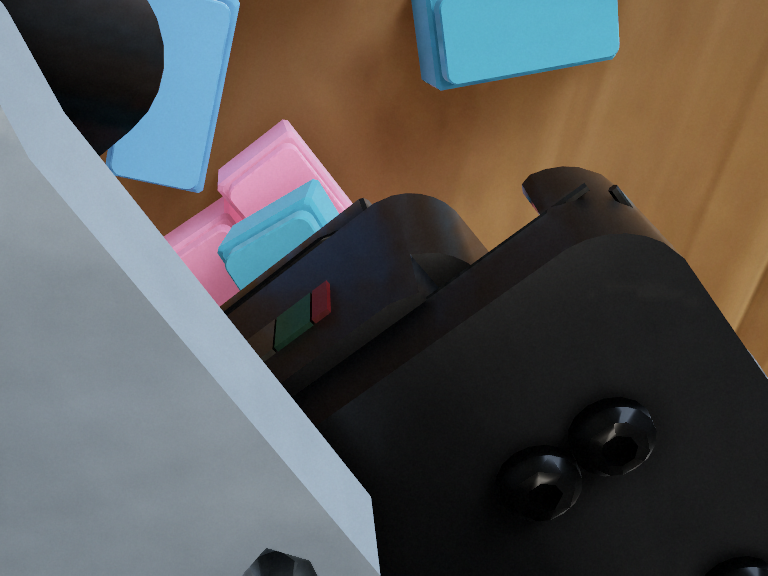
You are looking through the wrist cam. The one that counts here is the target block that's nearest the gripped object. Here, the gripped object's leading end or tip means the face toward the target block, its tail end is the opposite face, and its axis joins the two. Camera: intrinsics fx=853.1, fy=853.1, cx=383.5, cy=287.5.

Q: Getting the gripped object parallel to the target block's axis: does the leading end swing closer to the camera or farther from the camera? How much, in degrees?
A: 4° closer
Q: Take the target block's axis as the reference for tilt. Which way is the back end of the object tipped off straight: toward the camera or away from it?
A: The back end is tipped toward the camera.
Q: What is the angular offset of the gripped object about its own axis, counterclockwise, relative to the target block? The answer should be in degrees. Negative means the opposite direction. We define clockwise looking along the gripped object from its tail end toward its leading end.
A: -6
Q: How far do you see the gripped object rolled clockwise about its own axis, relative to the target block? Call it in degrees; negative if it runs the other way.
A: 6
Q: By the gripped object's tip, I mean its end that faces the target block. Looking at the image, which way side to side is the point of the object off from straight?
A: Right
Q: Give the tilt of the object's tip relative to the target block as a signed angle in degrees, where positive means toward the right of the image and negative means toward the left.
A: +10°
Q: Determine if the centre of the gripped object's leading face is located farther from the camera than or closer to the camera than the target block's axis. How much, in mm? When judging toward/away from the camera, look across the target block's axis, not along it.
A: 6.5 mm farther
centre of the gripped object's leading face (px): (326, 286)
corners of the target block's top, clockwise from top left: (222, 194), (291, 141), (397, 276), (333, 324)
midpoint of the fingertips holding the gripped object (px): (323, 298)
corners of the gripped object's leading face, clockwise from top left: (229, 227), (316, 176), (419, 342), (335, 386)
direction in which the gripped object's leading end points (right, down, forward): [0.01, -0.33, 0.94]
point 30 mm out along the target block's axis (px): (329, 284)
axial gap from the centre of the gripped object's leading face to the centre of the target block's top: 13.3 mm
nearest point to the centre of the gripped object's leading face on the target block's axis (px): (319, 256)
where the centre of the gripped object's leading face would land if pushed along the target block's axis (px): (319, 265)
